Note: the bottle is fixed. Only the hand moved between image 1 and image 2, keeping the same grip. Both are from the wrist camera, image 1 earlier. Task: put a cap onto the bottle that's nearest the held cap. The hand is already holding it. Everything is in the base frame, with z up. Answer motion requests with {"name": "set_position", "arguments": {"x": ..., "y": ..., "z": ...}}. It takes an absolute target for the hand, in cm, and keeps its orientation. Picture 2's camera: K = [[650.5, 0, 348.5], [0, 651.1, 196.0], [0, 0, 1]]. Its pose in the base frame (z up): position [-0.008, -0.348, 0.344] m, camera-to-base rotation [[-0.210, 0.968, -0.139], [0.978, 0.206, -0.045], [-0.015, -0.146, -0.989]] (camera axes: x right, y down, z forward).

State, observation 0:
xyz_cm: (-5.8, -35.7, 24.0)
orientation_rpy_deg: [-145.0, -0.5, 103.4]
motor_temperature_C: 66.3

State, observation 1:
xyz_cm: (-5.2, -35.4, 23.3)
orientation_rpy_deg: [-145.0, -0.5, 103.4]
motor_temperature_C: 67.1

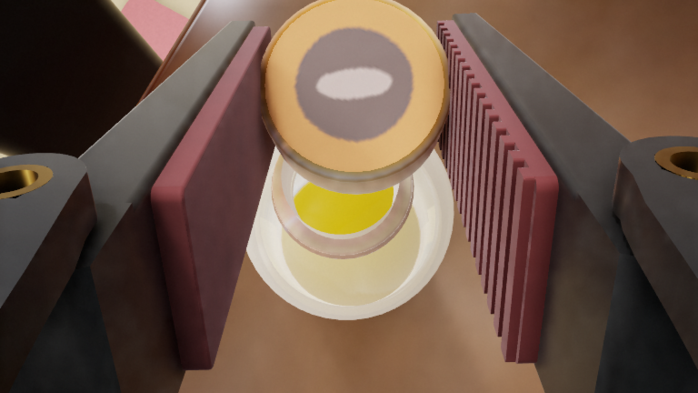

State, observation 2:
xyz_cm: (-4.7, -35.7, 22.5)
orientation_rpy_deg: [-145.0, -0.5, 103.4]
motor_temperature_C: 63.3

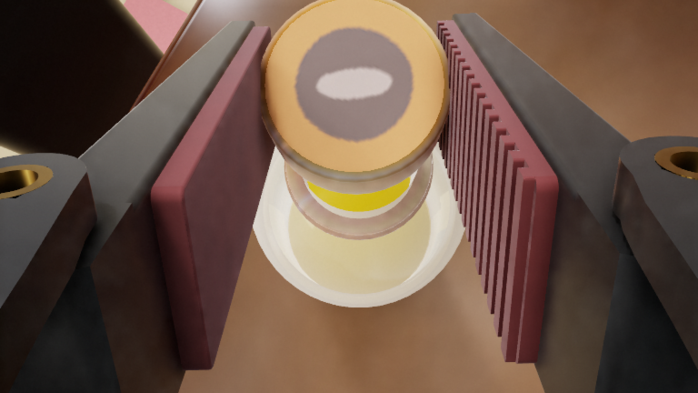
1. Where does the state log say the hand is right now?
(-4.7, -35.7, 22.5)
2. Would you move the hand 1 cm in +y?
{"name": "set_position", "arguments": {"x": -4.7, "y": -34.7, "z": 22.5}}
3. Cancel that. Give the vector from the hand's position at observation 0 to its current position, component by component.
(1.1, 0.0, -1.5)
